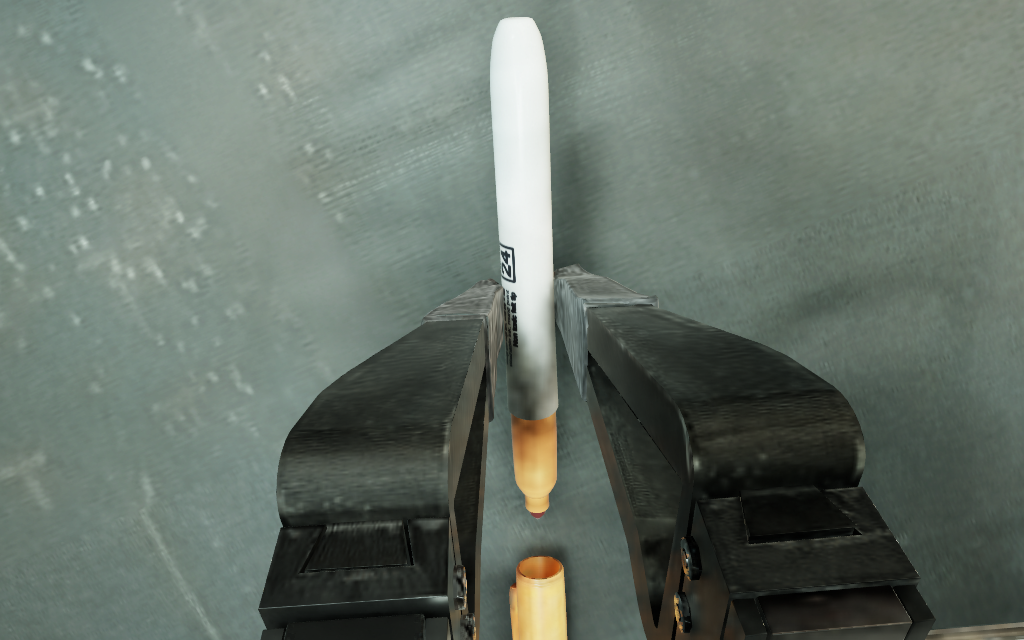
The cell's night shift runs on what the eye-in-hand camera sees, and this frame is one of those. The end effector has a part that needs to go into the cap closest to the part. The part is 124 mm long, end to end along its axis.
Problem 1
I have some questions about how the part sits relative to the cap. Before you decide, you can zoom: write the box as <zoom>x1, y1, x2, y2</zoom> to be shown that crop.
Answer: <zoom>440, 380, 680, 620</zoom>
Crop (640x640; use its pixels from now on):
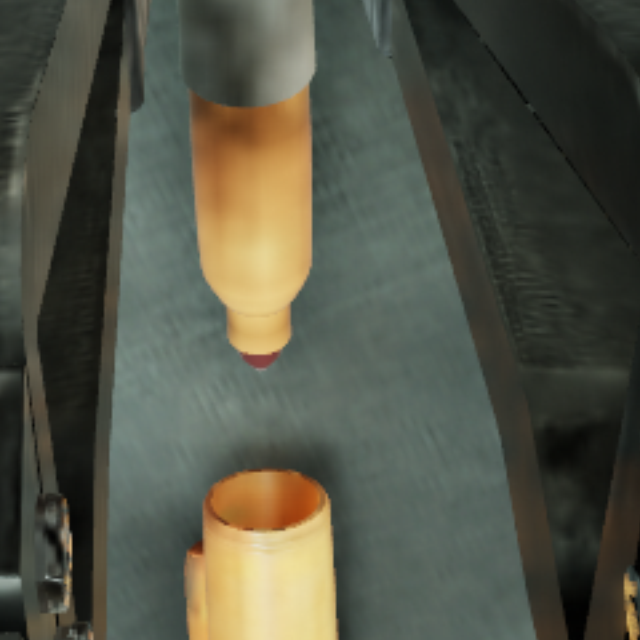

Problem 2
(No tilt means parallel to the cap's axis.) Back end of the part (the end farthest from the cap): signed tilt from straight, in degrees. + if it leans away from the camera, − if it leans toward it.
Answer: -18°

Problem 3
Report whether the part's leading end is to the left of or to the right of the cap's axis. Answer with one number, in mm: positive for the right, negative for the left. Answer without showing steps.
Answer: 0
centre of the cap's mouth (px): (265, 499)
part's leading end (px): (260, 368)
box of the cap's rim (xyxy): [211, 471, 319, 528]
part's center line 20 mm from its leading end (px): (254, 213)
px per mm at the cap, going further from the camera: 5.1
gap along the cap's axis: 15 mm
